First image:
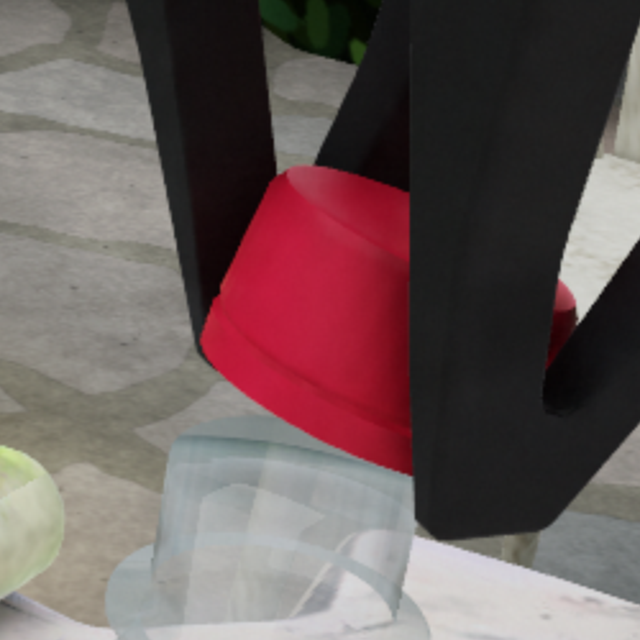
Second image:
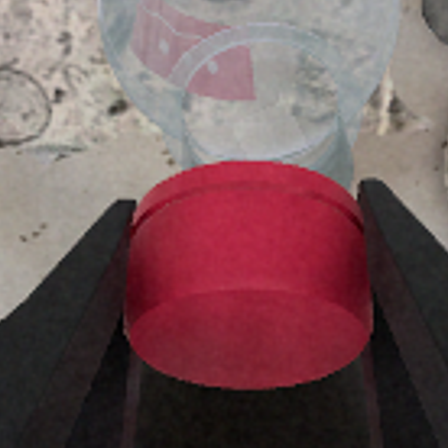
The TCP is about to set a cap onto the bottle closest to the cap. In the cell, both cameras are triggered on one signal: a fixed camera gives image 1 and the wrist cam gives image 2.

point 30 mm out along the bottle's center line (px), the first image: [351, 182]
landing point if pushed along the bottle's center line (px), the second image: [245, 191]
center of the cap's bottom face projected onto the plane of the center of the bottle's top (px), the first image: [336, 484]
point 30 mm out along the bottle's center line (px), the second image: [285, 329]
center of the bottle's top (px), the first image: [296, 472]
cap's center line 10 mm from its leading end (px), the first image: [397, 309]
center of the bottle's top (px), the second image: [268, 176]

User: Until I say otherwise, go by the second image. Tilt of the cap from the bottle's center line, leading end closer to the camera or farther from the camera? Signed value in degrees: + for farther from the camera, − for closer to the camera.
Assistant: -15

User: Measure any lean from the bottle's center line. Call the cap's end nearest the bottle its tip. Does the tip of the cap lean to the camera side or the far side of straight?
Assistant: It leans to the camera side, by 15°.
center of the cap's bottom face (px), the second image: [248, 230]

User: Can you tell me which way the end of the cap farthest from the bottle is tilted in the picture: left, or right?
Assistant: Left
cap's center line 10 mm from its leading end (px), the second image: [248, 293]
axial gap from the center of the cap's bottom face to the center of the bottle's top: 0.89 cm
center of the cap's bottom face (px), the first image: [353, 402]

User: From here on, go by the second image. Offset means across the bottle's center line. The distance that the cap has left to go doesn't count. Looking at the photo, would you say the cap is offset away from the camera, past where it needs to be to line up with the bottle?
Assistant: Yes
